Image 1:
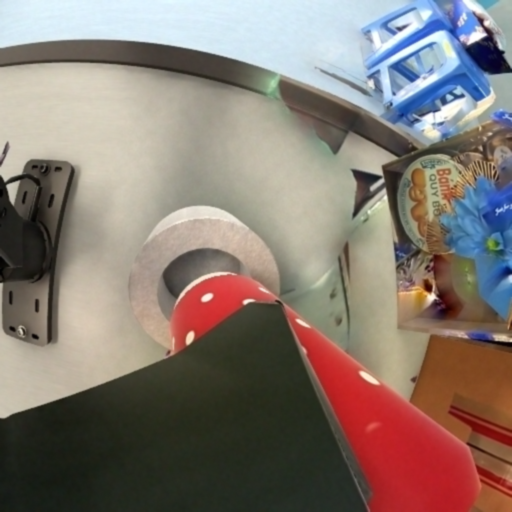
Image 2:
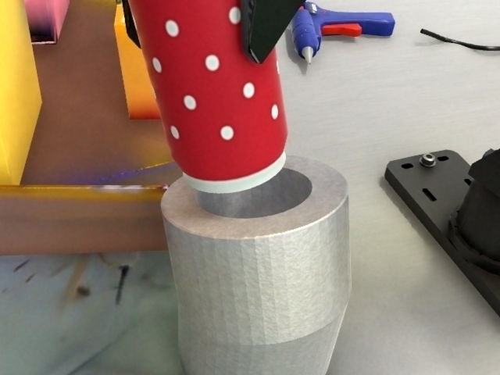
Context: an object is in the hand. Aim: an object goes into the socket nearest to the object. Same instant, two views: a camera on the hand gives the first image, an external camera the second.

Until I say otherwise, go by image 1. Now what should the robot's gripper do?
Tilt the object's rear end 7 deg left and 2 deg to the far side, pivoting on its leading end. Move the object 4.7 mm left and 7.3 mm to the near side. Then guide it straight in.
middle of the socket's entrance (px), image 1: (206, 295)
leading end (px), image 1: (219, 316)
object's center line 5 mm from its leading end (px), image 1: (221, 320)
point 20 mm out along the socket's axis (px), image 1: (209, 312)
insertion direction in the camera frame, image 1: [-0.26, -0.29, 0.92]
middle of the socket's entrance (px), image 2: (253, 190)
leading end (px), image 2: (234, 164)
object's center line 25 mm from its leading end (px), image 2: (224, 118)
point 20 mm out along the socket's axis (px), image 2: (249, 153)
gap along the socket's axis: 14.0 mm
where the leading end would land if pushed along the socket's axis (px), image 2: (237, 189)
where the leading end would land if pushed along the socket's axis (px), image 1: (215, 304)
